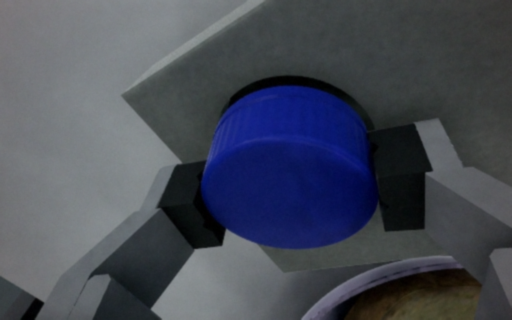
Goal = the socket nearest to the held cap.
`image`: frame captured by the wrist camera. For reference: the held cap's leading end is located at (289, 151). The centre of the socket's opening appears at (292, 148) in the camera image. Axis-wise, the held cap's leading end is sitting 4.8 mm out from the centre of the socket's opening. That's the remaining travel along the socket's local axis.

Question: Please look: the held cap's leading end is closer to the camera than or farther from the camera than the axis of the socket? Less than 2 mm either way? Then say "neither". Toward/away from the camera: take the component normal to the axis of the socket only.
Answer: closer
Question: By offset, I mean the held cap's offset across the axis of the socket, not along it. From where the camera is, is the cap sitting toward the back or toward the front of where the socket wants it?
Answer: front
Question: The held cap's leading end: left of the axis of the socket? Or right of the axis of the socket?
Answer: left
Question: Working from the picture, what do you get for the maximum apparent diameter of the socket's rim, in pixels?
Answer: 163 px
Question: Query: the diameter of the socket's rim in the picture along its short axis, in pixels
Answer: 125 px
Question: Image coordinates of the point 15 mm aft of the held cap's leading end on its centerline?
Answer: (286, 195)
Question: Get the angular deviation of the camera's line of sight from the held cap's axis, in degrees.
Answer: 42 degrees
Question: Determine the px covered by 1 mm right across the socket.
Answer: 3.6
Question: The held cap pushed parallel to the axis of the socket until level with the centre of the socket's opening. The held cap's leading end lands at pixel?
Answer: (292, 140)
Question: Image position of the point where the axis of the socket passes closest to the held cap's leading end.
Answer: (289, 160)
